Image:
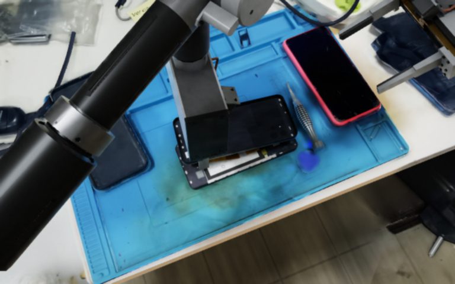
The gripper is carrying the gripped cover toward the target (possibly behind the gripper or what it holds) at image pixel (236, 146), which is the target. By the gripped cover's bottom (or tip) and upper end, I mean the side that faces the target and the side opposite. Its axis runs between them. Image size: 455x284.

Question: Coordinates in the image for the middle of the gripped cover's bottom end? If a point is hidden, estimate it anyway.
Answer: (234, 130)
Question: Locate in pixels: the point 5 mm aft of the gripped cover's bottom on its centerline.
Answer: (234, 128)
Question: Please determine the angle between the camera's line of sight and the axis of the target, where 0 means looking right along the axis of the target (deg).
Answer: 25
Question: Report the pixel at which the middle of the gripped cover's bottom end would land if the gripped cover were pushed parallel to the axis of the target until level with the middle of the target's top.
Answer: (234, 133)
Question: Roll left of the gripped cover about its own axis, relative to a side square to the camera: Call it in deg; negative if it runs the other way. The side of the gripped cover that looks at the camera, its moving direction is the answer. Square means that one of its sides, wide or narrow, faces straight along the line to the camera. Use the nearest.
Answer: -16
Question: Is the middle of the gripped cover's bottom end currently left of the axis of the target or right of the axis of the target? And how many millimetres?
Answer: 2.1 mm left
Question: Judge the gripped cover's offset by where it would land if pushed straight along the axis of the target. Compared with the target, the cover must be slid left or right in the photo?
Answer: Right
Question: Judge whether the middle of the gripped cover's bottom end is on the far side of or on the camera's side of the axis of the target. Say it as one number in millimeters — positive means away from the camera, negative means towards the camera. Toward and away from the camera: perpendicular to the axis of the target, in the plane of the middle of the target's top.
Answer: 20.2
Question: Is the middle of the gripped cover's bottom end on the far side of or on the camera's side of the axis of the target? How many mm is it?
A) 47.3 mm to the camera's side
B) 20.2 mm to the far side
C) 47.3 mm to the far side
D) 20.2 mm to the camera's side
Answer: B
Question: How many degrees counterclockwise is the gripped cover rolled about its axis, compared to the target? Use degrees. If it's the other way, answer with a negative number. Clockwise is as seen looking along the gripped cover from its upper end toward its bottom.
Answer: -7
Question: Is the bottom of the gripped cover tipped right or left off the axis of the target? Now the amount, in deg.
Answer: 1° left
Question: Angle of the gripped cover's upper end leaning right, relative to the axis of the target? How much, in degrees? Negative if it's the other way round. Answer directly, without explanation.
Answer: 1
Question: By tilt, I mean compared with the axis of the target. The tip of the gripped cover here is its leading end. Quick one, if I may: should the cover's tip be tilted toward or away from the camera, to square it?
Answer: Away
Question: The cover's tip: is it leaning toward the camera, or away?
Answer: toward
